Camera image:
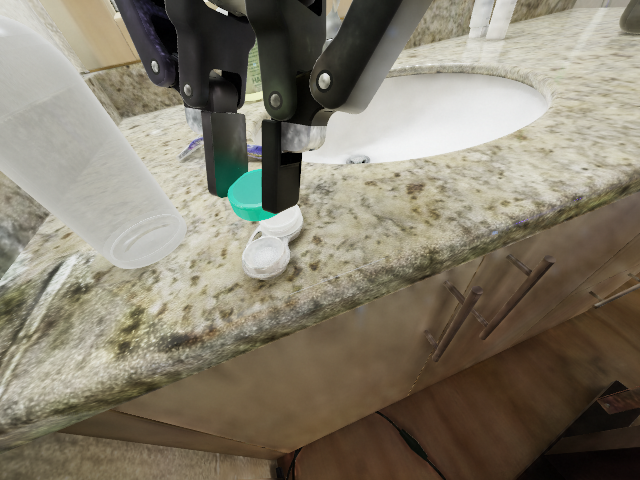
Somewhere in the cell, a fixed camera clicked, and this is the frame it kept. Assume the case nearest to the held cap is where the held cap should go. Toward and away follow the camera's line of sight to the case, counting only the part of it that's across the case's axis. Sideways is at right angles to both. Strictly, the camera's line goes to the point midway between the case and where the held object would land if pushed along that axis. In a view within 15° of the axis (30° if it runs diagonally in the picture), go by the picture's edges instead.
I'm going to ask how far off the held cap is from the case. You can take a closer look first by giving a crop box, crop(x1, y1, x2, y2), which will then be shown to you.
crop(200, 150, 340, 290)
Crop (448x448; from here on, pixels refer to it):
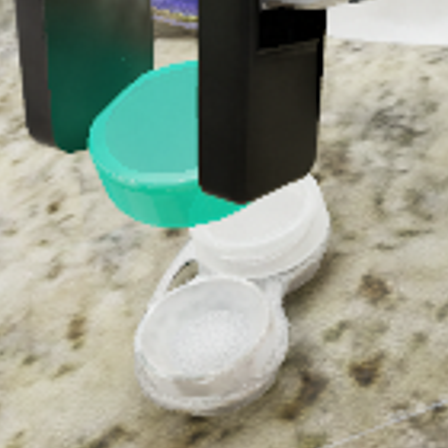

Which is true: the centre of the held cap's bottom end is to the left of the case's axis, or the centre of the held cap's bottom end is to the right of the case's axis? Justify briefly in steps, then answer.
Bottom at (197, 157), case at (203, 324)
Gap along the axis ≈ 37.1 mm
Pushed straight on, it lands at (254, 307)
Its miss has a component of 54.2 px to the right
Scale that way ≈ 5.13 px/mm
Offset = 54.2 / 5.13 = 10.6 mm
Final answer: Right

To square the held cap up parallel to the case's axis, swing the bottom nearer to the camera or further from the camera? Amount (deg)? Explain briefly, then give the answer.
Bottom at (197, 157)
10 mm back along its center line: (178, 110)
If it were straight, that would be at (178, 105)
The difference has a component of 4.7 px nearer to the camera
At about 3.27 px/mm, that's 4.7 / 3.27 = 1.4 mm
Its back end leans asin(1.4 / 10) = 8° that way, so its bottom points further from the camera
Final answer: Nearer, 8°
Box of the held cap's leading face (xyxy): [105, 94, 290, 229]
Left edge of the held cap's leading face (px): (107, 192)
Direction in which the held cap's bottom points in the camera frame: [0.10, 0.58, 0.81]
